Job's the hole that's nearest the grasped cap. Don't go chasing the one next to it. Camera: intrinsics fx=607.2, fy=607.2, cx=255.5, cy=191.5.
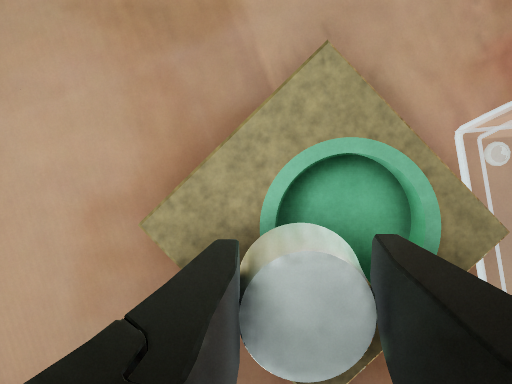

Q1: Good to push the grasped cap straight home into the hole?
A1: No. Tilt the grasped cap's tail end 5 degrees up in the image, pivoting on its leading end. Move the grasped cap 9.9 mm right and 9.8 mm up in the image. Then slide it straight in.
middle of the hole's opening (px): (350, 228)
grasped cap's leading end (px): (299, 283)
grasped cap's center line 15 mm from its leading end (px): (306, 311)
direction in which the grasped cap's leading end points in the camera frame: [0.00, -0.15, 0.99]
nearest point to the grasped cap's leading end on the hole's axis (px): (353, 230)
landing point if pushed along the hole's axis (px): (298, 278)
